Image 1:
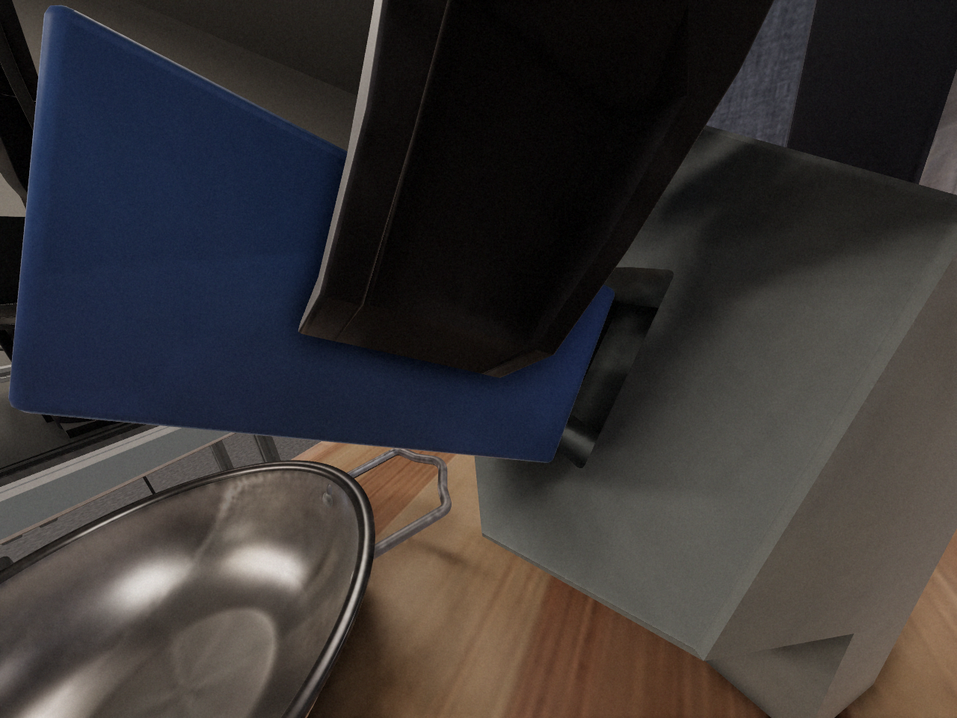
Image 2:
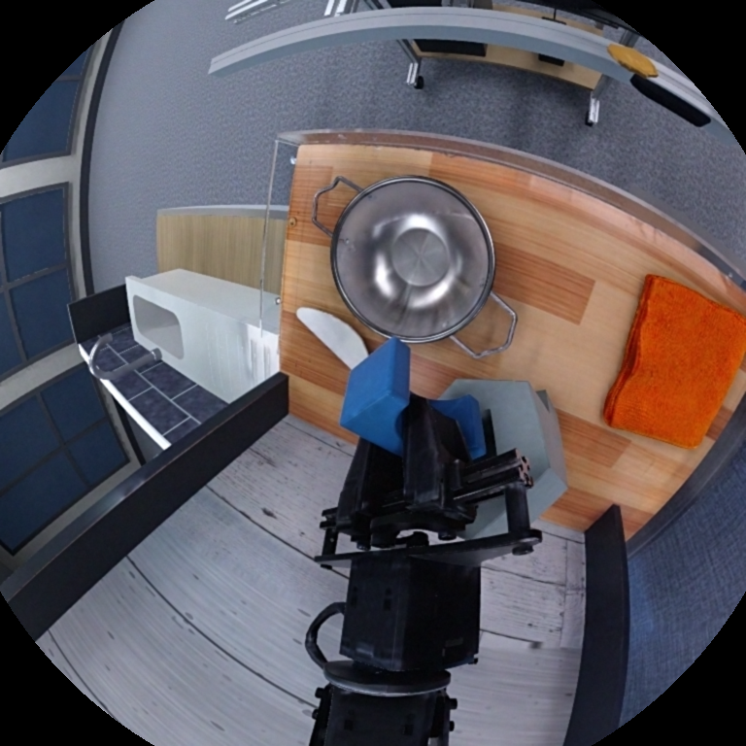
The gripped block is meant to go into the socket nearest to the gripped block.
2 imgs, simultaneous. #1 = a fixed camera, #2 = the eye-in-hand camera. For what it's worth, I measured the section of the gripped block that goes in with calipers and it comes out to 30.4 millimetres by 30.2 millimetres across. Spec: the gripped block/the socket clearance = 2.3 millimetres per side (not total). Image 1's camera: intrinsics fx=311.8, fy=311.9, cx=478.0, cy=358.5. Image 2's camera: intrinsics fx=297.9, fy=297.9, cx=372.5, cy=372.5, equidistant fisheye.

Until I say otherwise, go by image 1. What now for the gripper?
Swing the gripped block's back end 2° up in the image and 4° away from the camera, pivoting on its leading end. Shift the gripped block 3.9 mm up in the image. Then guide it straight in.

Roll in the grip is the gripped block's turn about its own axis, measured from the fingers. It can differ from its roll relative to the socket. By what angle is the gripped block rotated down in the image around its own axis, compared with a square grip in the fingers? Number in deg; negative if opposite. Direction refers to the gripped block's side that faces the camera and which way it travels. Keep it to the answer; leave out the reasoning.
-1
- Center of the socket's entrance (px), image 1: (564, 347)
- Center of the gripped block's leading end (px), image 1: (535, 357)
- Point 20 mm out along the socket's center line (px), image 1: (479, 314)
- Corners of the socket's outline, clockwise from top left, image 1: (552, 265), (680, 268), (581, 471), (499, 392)
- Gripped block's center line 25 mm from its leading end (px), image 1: (417, 322)
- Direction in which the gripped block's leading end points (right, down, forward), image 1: [0.86, 0.23, 0.46]
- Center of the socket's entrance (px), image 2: (464, 449)
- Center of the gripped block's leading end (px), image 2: (458, 438)
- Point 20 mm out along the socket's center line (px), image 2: (442, 434)
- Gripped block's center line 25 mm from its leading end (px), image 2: (425, 417)
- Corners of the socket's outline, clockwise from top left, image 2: (434, 430), (490, 407), (499, 471), (436, 489)
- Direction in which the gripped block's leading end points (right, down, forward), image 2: [0.75, 0.51, 0.43]
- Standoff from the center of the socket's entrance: 5.4 mm
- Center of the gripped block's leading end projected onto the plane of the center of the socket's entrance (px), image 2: (463, 442)
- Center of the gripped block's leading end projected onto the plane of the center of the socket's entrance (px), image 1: (555, 364)

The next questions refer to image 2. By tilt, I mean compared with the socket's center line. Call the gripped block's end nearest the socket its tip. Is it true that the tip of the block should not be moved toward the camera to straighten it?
Yes

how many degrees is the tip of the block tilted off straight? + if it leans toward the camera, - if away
+5°
